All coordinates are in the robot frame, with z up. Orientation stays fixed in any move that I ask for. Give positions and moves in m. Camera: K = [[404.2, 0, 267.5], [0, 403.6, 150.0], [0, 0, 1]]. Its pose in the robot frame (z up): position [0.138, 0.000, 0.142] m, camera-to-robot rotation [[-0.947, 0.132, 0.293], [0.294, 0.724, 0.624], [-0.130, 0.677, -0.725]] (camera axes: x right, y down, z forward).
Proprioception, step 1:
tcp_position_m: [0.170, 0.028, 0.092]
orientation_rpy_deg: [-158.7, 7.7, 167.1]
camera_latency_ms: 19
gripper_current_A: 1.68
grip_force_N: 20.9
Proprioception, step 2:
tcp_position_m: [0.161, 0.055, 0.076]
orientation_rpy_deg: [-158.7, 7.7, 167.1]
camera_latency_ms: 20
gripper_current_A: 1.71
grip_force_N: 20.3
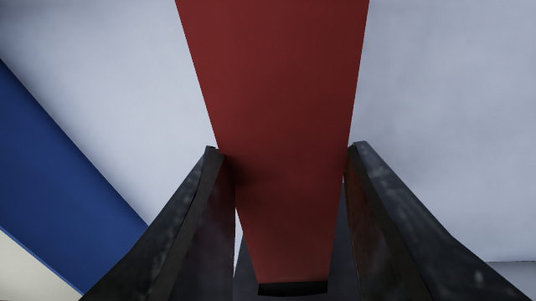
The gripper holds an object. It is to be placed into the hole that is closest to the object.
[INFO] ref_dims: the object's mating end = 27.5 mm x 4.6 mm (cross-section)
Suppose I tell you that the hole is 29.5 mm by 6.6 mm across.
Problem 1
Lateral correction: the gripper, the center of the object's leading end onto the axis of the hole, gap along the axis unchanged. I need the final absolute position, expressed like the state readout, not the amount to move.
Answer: [0.163, 0.055, 0.076]
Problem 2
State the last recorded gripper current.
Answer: 1.71 A
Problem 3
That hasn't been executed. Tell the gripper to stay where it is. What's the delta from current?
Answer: [0.000, 0.000, 0.000]
